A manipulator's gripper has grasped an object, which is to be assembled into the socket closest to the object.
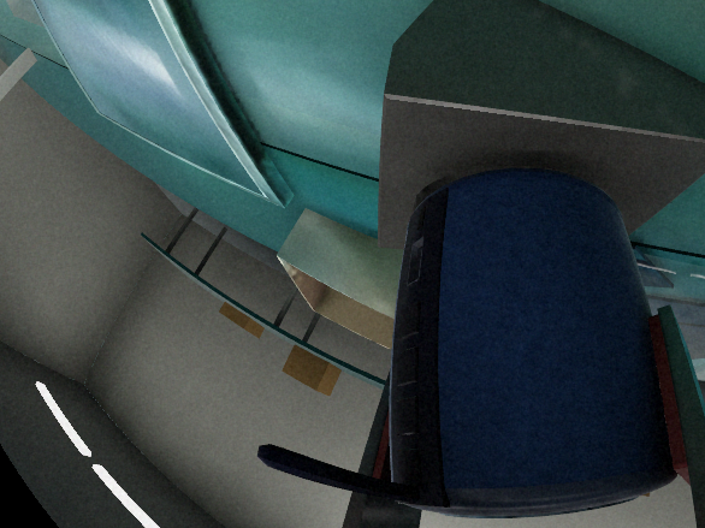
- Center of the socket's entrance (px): (506, 213)
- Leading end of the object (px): (515, 238)
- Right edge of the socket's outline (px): (598, 206)
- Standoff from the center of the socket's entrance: 19.7 mm
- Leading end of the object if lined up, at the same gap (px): (508, 258)
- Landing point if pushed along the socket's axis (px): (511, 188)

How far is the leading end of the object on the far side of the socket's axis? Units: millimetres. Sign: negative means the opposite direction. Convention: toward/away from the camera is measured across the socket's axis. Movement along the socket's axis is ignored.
-21.8

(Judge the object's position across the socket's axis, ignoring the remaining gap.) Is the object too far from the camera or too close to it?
Too close to the camera, by 21.8 mm.

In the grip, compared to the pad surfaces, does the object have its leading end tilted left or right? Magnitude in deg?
0°

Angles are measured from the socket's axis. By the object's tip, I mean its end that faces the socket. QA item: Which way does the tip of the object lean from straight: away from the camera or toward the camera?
The tip leans 12° away from the camera.
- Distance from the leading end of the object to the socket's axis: 22.0 mm
